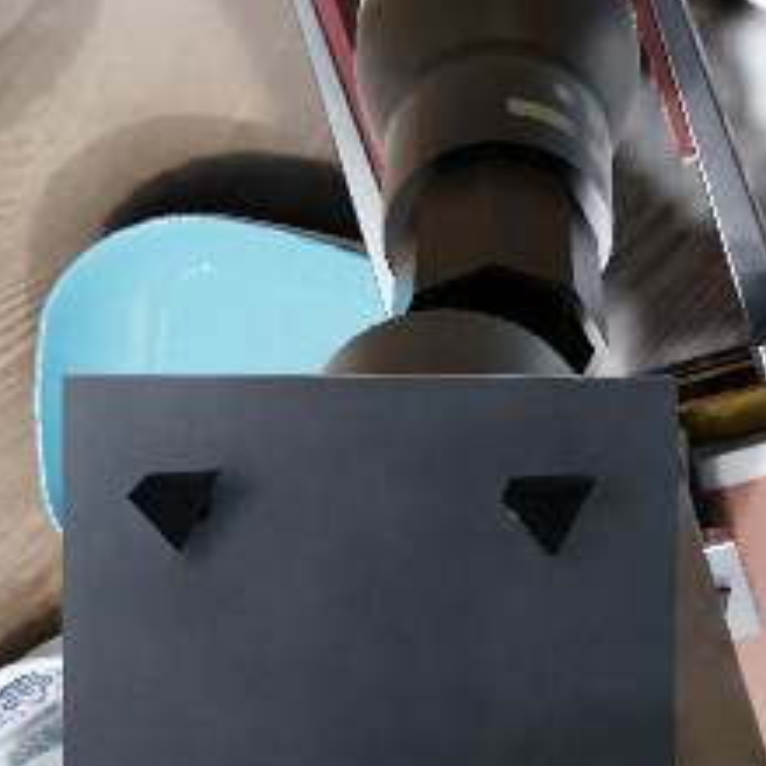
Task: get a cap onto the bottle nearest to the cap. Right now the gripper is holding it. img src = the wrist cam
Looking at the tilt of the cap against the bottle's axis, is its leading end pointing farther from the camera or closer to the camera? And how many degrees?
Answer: Farther, 8°
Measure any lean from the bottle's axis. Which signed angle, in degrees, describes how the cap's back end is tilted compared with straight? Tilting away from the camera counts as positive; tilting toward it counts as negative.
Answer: -8°
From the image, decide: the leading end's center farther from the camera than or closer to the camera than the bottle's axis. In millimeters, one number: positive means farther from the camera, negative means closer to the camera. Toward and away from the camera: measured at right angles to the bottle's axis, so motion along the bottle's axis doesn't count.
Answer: -2.6
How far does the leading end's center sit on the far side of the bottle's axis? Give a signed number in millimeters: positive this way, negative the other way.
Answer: -2.6
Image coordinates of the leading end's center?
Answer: (447, 437)
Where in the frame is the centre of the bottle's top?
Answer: (497, 354)
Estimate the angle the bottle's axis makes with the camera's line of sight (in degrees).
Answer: 37°
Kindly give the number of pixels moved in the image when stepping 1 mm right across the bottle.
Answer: 8.5
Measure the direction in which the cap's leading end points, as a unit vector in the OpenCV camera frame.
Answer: [0.05, -0.50, 0.87]
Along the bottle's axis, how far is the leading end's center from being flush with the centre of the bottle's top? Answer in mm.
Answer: 18.2 mm
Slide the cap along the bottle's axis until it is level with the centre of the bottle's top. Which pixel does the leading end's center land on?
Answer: (450, 336)
